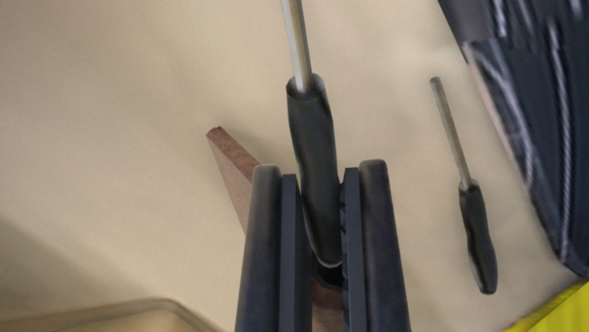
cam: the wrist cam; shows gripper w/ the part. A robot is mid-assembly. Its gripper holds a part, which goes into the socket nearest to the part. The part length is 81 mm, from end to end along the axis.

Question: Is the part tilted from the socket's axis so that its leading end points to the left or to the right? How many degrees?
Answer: 1.3° left
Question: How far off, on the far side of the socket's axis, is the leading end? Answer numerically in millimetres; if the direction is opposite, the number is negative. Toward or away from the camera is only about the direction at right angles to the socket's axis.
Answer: -0.2
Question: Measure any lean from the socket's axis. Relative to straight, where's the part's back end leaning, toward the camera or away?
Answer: It's leaning toward the camera.
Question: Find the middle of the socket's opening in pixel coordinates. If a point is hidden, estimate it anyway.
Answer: (343, 260)
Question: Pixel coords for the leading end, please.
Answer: (331, 255)
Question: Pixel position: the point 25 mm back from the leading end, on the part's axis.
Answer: (319, 182)
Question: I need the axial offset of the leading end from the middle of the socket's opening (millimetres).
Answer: 2.8
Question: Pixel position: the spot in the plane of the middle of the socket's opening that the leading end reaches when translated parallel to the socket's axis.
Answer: (332, 263)
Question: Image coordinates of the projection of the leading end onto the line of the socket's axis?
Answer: (342, 252)
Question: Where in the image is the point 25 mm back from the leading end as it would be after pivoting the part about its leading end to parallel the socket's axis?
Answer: (313, 169)
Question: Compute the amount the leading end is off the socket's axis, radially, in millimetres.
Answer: 2.1
